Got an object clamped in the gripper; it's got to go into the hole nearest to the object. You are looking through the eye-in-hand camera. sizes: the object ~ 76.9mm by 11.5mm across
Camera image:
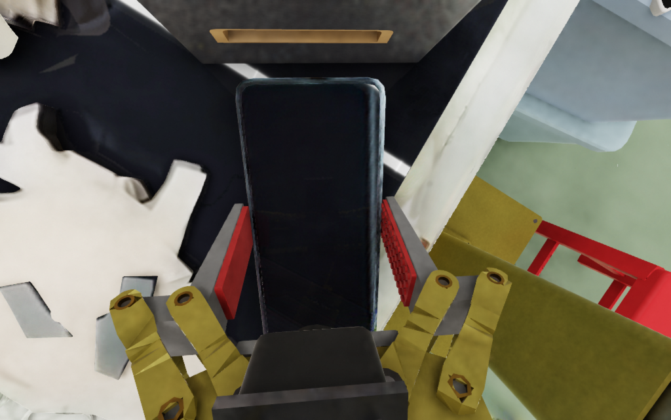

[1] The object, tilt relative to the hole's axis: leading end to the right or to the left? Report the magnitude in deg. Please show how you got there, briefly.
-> Leading end at (310, 78)
50 mm back along its center line: (314, 175)
If it were straight, that would be at (315, 176)
The difference has a component of 0.4 px to the left
At about 1.81 px/mm, that's 0.4 / 1.81 = 0.2 mm
Its rear end leans asin(0.2 / 50) = 0° that way
So: 0°
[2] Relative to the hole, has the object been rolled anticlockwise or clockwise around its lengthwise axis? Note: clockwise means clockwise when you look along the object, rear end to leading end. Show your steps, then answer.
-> Across its leading end, its midline runs from (243, 79) to (376, 78)
Matched to the hole, that would run from (242, 79) to (375, 78)
So it's rolled about 2° anticlockwise
So: anticlockwise
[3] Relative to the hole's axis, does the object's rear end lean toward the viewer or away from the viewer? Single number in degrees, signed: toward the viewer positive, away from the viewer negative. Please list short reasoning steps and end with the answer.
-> If it were straight, the object would be seen about 73° from end-on
It's seen about 78° from end-on
Its rear end leans 78 - 73 = 5° away from the viewer, so its leading end points toward the viewer
So: -5
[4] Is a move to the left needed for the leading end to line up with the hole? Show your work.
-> Leading end at (310, 78), hole at (304, 36)
Gap along the axis ≈ 20.2 mm
Pushed straight in, it lands at (308, 36)
Its miss has a component of 4.2 px to the right
Scale that way ≈ 1.99 px/mm
Offset = 4.2 / 1.99 = 2.1 mm
So: yes
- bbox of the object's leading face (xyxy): [240, 75, 378, 82]
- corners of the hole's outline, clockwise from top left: (221, 30), (382, 30), (376, 42), (228, 42)
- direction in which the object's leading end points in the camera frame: [-0.03, -0.97, -0.24]
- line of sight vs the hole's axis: 66°
